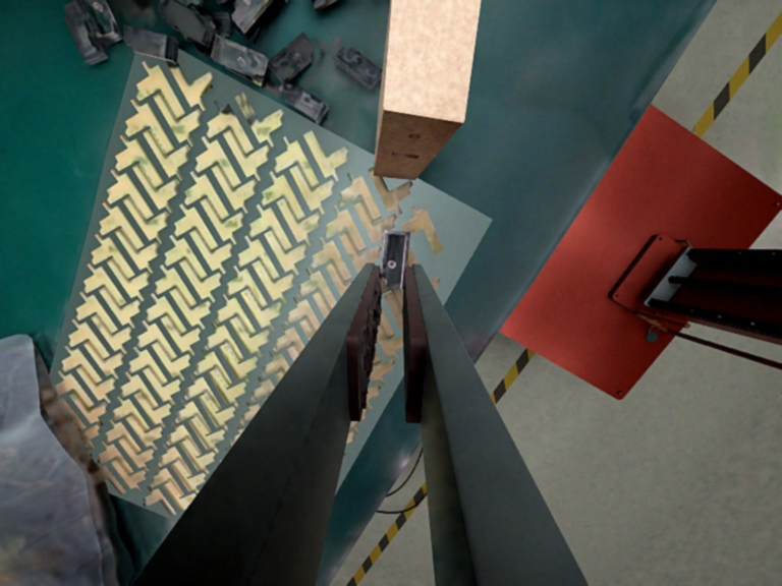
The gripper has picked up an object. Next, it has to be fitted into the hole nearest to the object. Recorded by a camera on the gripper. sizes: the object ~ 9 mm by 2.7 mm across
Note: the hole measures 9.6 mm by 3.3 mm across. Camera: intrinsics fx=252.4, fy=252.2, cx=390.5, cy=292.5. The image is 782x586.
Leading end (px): (397, 230)
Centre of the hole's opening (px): (405, 155)
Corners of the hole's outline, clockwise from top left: (392, 151), (419, 155), (417, 158), (391, 155)
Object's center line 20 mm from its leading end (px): (392, 286)
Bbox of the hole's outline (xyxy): [391, 151, 419, 158]
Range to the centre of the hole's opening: 10.1 cm
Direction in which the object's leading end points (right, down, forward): [0.09, -0.98, -0.18]
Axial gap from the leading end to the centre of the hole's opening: 26.0 mm
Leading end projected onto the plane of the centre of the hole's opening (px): (405, 152)
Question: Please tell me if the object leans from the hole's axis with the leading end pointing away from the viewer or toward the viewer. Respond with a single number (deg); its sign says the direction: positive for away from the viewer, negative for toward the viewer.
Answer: 0
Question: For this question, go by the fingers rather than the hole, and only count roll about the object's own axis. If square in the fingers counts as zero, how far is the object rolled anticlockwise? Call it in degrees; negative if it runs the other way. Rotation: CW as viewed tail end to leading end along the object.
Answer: -22
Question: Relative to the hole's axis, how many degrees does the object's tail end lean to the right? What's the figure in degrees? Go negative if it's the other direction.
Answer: +1
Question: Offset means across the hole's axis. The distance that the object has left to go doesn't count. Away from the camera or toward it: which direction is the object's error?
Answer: Toward the camera.
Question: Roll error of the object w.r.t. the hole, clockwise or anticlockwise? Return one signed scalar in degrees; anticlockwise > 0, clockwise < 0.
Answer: -14
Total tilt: 1°
